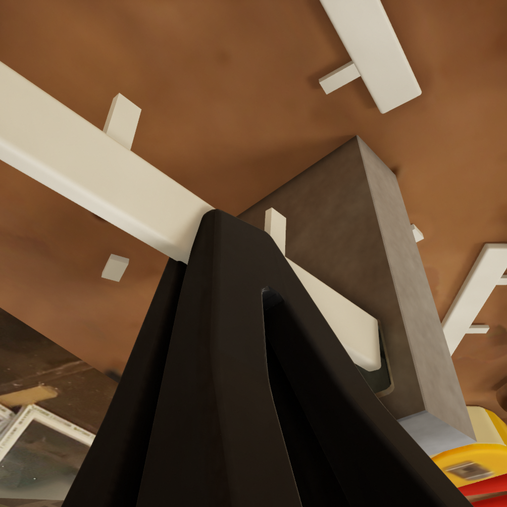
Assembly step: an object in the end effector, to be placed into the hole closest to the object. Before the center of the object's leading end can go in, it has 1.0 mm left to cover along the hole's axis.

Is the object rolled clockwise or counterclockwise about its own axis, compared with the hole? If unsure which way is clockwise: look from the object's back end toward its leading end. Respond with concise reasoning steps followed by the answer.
Across its leading end, its midline runs from (372, 321) to (375, 371)
Matched to the hole, that would run from (369, 322) to (379, 370)
So it's rolled about 8° clockwise
Final answer: clockwise

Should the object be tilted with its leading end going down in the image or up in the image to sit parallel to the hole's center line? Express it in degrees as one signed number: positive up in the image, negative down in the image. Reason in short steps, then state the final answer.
Leading end at (373, 345)
50 mm back along its center line: (197, 234)
If it were straight, that would be at (201, 228)
The difference has a component of 6.4 px down in the image
At about 6.36 px/mm, that's 6.4 / 6.36 = 1.0 mm
Its back end leans asin(1.0 / 50) = 1° that way, so its leading end points up in the image
Final answer: -1

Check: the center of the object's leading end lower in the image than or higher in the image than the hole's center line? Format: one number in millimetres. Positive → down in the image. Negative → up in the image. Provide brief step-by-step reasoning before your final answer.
Leading end at (373, 345), hole at (370, 359)
Gap along the axis ≈ 1.0 mm
Pushed straight in, it lands at (376, 347)
Its miss has a component of 13.3 px up in the image
Scale that way ≈ 4.72 px/mm
Offset = 13.3 / 4.72 = 2.8 mm
Final answer: -2.8

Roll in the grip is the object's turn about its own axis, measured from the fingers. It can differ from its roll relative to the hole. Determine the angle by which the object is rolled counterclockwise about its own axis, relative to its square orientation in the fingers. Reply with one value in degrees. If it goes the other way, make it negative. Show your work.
Across its leading end, its midline runs from (372, 321) to (375, 371)
Square in the fingers, that would run from (369, 322) to (378, 370)
So it's rolled about 7° clockwise
Final answer: -7

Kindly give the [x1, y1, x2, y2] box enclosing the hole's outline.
[350, 322, 392, 398]

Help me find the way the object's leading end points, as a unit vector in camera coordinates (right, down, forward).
[0.68, 0.45, 0.57]

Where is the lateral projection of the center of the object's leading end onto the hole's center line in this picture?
(367, 357)
